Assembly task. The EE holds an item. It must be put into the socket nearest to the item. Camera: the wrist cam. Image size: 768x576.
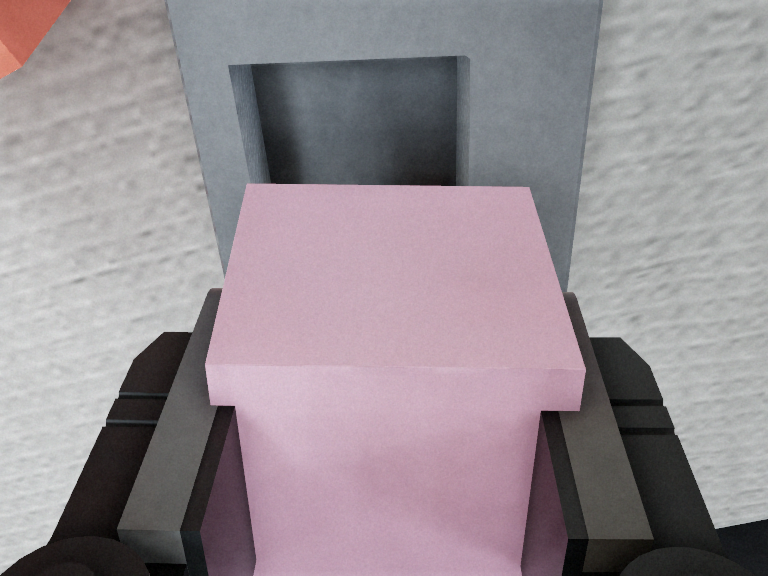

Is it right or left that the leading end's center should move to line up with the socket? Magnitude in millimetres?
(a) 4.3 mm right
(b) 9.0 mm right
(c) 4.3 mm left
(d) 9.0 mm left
c
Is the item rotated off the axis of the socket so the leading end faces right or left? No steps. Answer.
right
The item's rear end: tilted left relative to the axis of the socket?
yes
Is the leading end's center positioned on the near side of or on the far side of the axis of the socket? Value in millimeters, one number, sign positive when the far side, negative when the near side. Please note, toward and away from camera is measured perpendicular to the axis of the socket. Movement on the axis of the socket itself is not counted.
0.5
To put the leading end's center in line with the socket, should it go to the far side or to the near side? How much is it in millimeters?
0.5 mm to the near side
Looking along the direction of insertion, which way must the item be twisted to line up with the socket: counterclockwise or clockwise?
counterclockwise
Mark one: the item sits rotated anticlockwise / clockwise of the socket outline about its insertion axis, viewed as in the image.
clockwise
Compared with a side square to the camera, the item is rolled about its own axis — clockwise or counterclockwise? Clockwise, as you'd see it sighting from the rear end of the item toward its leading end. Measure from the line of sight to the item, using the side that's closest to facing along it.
counterclockwise
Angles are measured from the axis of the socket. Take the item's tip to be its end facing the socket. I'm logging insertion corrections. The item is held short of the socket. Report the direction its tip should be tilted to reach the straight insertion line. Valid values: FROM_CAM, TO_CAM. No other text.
TO_CAM
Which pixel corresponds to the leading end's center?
(391, 301)
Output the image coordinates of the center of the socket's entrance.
(357, 165)
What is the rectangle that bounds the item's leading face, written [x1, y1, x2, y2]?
[247, 182, 533, 402]
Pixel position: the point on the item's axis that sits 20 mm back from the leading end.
(388, 401)
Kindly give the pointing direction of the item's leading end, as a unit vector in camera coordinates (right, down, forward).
[0.02, -0.56, 0.83]
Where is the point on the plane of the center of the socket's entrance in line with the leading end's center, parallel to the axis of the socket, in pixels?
(383, 167)
